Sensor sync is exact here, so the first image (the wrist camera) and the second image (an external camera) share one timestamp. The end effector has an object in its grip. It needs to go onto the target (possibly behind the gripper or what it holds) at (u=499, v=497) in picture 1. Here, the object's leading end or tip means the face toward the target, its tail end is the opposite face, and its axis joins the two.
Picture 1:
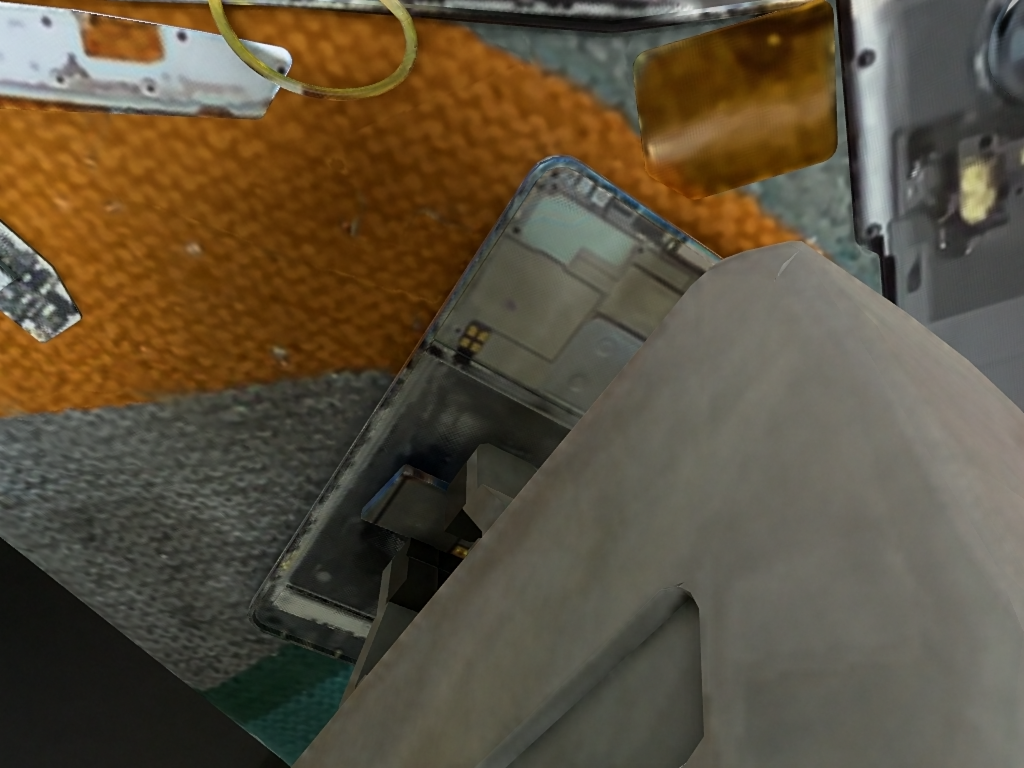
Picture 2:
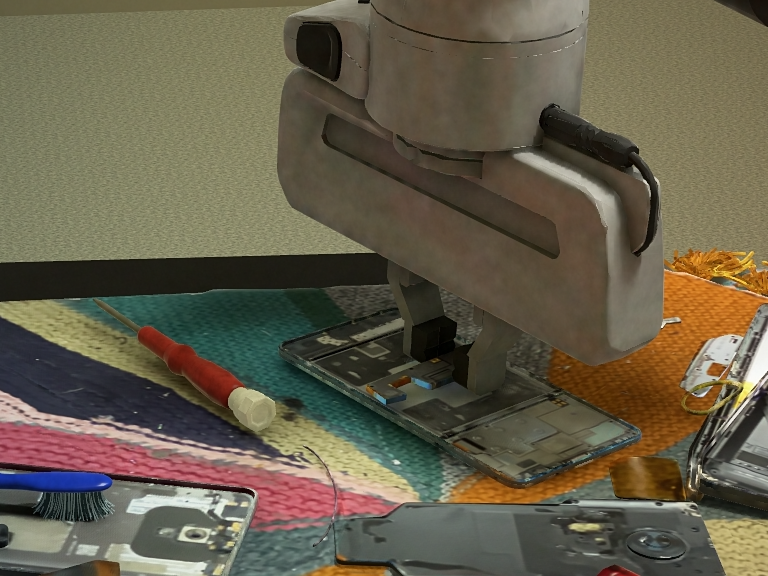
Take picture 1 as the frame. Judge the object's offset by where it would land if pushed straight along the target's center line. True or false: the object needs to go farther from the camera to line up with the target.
False
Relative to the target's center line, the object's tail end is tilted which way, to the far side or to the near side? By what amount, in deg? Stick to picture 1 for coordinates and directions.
1° to the far side
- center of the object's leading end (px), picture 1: (498, 537)
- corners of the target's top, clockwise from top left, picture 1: (551, 142), (838, 338), (468, 709), (232, 623)
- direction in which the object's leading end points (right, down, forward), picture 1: [-0.05, -0.54, 0.84]
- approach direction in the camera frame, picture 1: [-0.03, -0.53, 0.85]
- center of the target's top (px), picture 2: (455, 387)
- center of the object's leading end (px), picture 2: (433, 376)
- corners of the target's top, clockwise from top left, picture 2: (271, 344), (401, 302), (649, 433), (517, 485)
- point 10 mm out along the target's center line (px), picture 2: (457, 366)
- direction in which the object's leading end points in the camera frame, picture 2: [-0.04, 0.90, 0.44]
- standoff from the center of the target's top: 3 mm
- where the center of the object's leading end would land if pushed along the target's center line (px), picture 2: (432, 383)
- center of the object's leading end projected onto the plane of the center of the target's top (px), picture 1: (497, 528)
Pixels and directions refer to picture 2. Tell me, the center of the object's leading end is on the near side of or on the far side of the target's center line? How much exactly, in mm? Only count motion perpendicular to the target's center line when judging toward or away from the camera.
3 mm to the far side
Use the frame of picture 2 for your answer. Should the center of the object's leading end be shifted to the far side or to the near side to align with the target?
near side
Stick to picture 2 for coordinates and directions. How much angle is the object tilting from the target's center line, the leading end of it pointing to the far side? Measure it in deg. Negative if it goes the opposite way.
1
